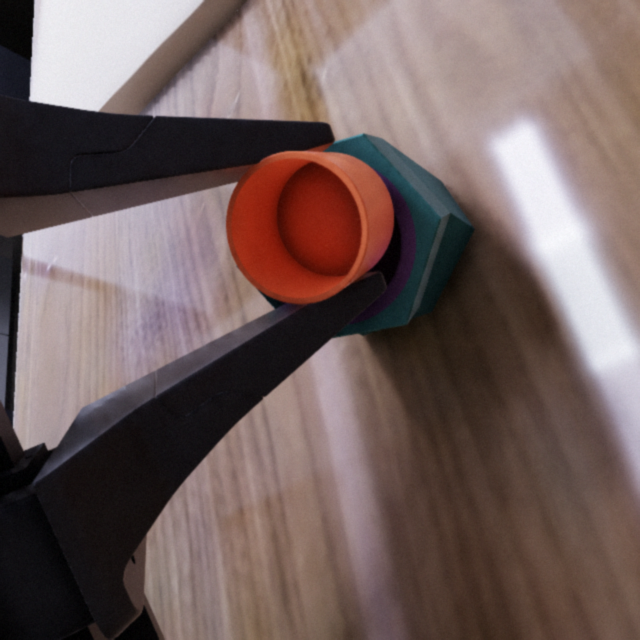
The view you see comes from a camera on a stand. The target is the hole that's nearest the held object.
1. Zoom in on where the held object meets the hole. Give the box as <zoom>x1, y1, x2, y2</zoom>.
<zoom>100, 50, 460, 410</zoom>
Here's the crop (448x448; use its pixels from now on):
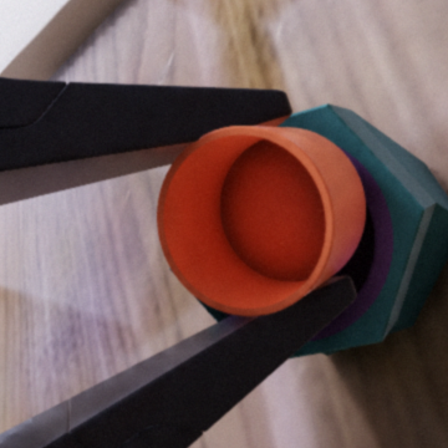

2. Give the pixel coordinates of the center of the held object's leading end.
(290, 209)

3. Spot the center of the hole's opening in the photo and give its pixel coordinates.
(289, 241)

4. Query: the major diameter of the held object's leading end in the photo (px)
159

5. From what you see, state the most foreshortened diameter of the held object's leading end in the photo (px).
149

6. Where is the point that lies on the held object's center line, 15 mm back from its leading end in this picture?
(263, 217)

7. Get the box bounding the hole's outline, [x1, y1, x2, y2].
[208, 152, 374, 325]

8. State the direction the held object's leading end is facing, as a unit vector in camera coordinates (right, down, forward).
[0.31, -0.24, 0.92]

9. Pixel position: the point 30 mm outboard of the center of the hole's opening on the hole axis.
(235, 262)

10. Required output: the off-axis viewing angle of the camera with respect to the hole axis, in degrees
17

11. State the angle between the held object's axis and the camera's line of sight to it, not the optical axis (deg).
18

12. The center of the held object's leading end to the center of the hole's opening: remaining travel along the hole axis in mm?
1.6 mm

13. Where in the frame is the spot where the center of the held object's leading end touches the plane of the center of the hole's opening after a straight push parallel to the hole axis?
(292, 208)

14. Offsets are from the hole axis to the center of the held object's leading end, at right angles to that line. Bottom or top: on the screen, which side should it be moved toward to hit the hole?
bottom

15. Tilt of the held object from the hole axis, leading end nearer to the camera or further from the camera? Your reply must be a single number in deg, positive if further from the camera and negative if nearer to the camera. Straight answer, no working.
-2

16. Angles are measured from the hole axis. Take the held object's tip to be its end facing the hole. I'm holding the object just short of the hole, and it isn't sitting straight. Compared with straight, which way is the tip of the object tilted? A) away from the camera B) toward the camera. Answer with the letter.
B

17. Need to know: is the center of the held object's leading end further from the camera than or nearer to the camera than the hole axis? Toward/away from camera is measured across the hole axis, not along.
nearer

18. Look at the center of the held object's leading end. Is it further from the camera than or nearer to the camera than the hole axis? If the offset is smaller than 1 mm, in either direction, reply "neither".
nearer

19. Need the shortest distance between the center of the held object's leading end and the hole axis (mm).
6.0
